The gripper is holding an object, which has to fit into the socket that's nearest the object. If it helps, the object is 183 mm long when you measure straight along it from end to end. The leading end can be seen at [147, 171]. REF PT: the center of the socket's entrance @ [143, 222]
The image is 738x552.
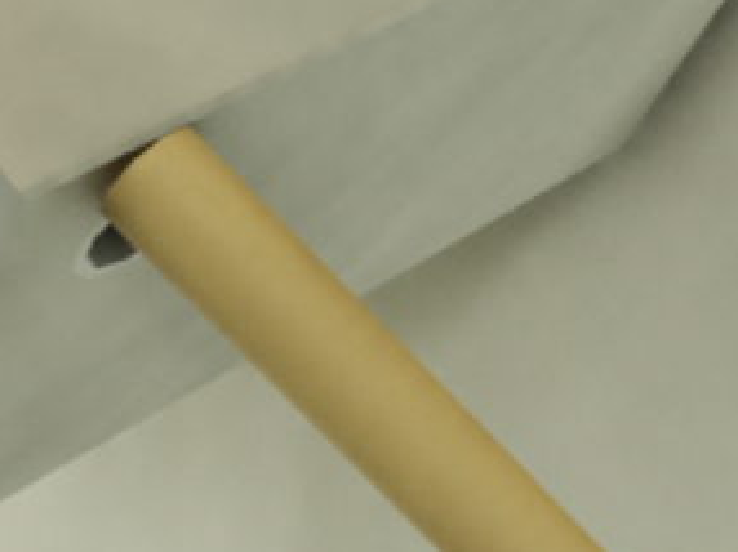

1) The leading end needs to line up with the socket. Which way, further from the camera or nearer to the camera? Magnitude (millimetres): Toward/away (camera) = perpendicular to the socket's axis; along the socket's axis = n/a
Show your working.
Leading end at [147, 171], socket at [143, 222]
Gap along the axis ≈ 0.5 mm
Pushed straight in, it lands at [140, 163]
Its miss has a component of 48.4 px nearer to the camera
Scale that way ≈ 6.05 px/mm
Offset = 48.4 / 6.05 = 8.0 mm
Answer: further, 8.0 mm
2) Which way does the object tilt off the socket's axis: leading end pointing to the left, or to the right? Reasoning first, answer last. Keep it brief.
Leading end at [147, 171]
20 mm back along its center line: [412, 439]
If it were straight, that would be at [383, 459]
The difference has a component of 35.3 px to the right
At about 19.23 px/mm, that's 35.3 / 19.23 = 1.8 mm
Its back end leans asin(1.8 / 20) = 5° that way, so its leading end points to the left
Answer: left
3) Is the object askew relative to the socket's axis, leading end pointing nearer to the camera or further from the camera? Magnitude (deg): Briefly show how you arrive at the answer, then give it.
If it were straight, the object would be seen about 71° from end-on
It's seen about 75° from end-on
Its back end leans 75 - 71 = 4° further from the camera, so its leading end points nearer to the camera
Answer: nearer, 4°
